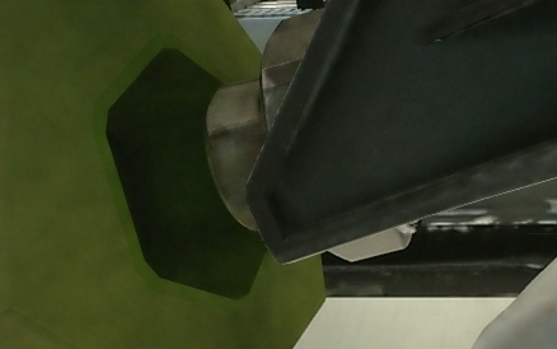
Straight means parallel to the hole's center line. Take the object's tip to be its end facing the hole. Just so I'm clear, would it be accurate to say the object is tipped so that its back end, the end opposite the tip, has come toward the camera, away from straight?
No

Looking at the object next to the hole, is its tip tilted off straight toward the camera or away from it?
Its tip is tilted off toward the camera.

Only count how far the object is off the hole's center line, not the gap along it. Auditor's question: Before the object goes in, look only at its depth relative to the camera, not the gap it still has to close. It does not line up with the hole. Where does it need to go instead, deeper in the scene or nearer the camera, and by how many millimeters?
Nearer the camera, 3.8 mm

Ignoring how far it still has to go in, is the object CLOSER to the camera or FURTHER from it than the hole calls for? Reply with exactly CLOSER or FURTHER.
FURTHER
